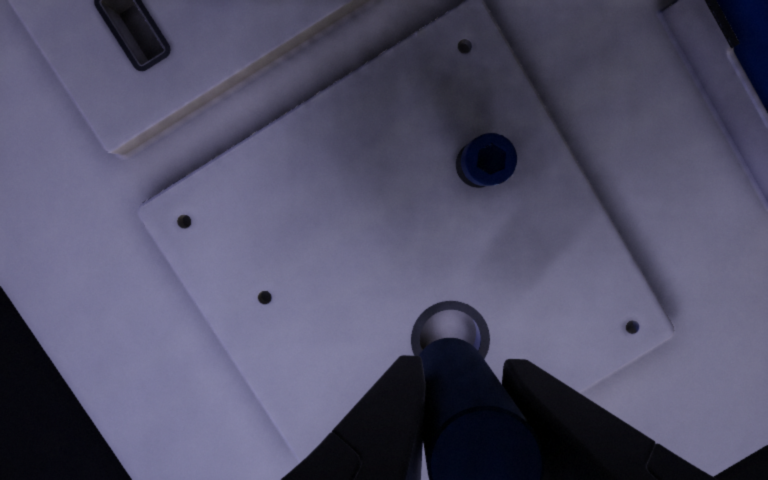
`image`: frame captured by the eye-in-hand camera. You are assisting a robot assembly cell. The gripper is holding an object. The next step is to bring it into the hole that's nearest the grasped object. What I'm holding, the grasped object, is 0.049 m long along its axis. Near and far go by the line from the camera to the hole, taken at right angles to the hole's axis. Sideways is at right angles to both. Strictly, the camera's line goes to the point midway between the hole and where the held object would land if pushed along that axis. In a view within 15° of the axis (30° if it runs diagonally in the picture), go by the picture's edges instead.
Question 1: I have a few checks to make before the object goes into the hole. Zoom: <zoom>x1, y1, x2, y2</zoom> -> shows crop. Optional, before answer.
<zoom>370, 240, 610, 480</zoom>
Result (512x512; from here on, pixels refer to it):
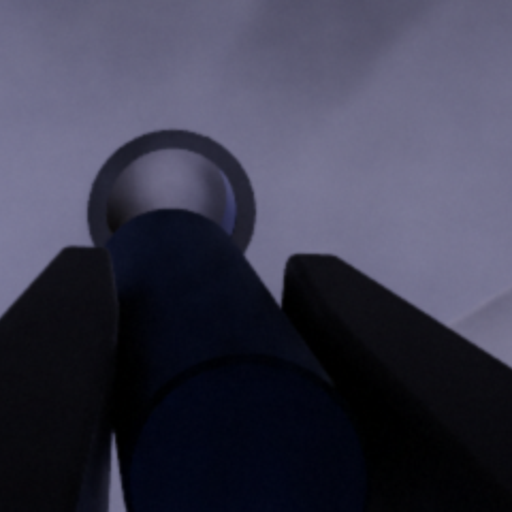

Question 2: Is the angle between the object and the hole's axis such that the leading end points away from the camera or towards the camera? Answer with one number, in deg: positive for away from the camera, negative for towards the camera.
3

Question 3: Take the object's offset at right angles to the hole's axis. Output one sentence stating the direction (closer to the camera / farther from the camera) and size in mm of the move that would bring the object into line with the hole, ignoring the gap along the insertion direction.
Move it 2 mm farther from the camera.

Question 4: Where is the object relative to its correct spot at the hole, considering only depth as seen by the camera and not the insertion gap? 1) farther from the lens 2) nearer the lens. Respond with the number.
2
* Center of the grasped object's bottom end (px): [170, 284]
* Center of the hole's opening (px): [171, 213]
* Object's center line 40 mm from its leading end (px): [227, 427]
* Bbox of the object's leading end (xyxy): [93, 207, 247, 360]
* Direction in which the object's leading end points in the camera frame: [0.01, -0.02, 1.00]
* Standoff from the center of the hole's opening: 32 mm
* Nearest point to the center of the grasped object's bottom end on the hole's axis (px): [211, 290]
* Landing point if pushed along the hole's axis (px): [138, 208]
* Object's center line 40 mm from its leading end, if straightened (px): [241, 456]
